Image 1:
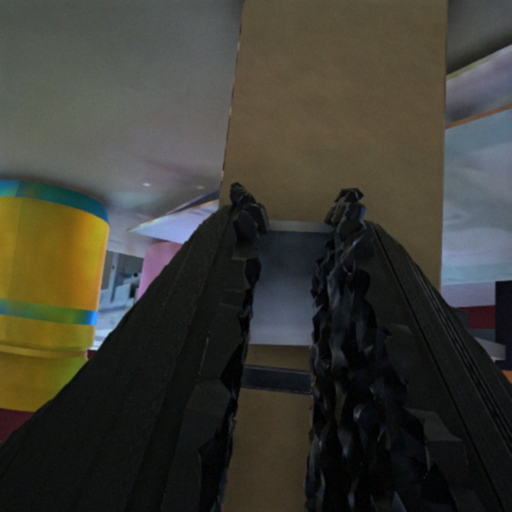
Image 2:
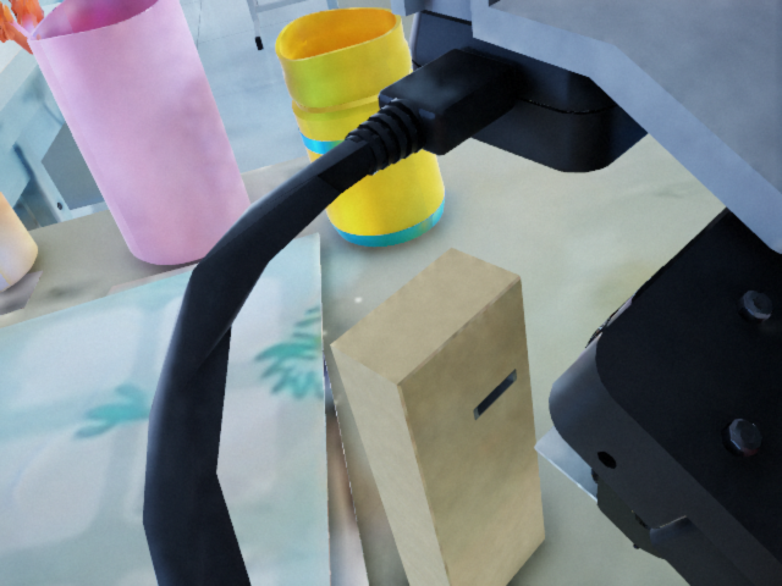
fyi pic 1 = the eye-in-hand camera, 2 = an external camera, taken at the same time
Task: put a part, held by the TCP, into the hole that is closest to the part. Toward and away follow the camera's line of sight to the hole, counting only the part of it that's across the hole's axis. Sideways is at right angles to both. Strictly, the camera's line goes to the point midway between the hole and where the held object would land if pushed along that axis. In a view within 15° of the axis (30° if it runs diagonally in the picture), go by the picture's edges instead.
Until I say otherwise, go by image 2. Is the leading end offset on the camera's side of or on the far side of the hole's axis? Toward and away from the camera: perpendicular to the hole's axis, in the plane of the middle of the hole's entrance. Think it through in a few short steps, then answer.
Leading end at (549, 430), hole at (495, 394)
Gap along the axis ≈ 15.0 mm
Pushed straight in, it lands at (501, 404)
Its miss has a component of 10.2 px away from the camera
Scale that way ≈ 1.78 px/mm
Offset = 10.2 / 1.78 = 5.7 mm
So: far side
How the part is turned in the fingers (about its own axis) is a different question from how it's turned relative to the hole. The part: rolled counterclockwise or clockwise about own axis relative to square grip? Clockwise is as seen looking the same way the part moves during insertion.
counterclockwise
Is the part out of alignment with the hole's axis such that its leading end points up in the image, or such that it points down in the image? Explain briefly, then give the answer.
Leading end at (549, 430)
10 mm back along its center line: (580, 457)
If it were straight, that would be at (583, 449)
The difference has a component of 8.2 px down in the image
At about 4.07 px/mm, that's 8.2 / 4.07 = 2.0 mm
Its back end leans asin(2.0 / 10) = 12° that way, so its leading end points up in the image
So: up
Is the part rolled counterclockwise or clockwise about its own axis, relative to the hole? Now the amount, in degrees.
counterclockwise, 5°
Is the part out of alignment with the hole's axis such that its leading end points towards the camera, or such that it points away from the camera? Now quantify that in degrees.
towards, 15°
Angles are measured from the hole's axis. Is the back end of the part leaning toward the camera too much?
No
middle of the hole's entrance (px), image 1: (277, 379)
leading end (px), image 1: (272, 340)
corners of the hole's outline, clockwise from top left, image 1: (238, 365), (317, 373), (316, 393), (236, 385)
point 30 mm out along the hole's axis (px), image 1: (285, 377)
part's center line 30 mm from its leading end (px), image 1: (296, 232)
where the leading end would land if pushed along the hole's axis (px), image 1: (270, 347)
